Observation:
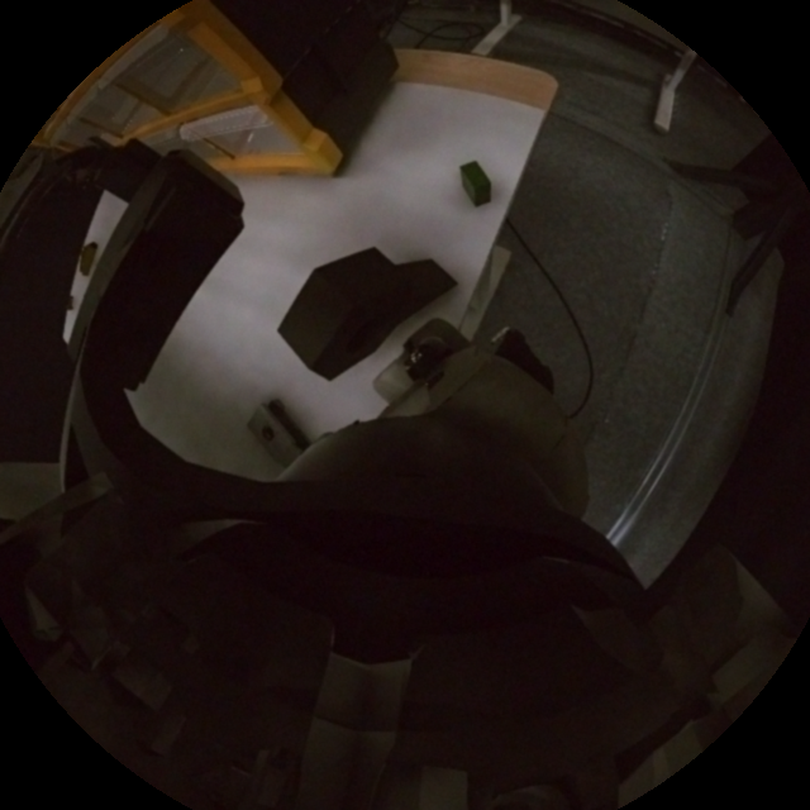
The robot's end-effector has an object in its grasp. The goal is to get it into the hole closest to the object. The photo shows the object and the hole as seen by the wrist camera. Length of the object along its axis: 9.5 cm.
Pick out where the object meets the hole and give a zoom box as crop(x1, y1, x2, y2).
crop(290, 280, 430, 420)
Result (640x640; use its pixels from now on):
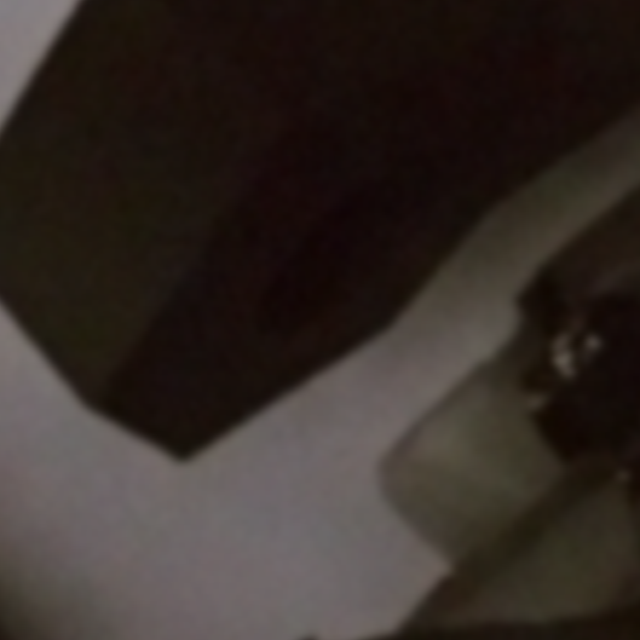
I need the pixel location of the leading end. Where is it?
[452, 391]
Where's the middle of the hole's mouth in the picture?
[350, 251]
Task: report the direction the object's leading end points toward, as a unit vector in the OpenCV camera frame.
[-0.68, -0.72, -0.14]
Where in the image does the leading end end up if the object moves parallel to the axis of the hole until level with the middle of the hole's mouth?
[329, 260]
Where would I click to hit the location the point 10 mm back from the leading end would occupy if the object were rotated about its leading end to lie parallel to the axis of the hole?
[512, 455]
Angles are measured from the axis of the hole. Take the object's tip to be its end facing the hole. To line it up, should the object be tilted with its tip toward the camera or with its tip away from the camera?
Tilt it 13° with its tip away from the camera.
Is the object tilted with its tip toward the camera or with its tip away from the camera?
It's tilted 13° with its tip toward the camera.
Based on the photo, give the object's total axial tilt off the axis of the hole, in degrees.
13°
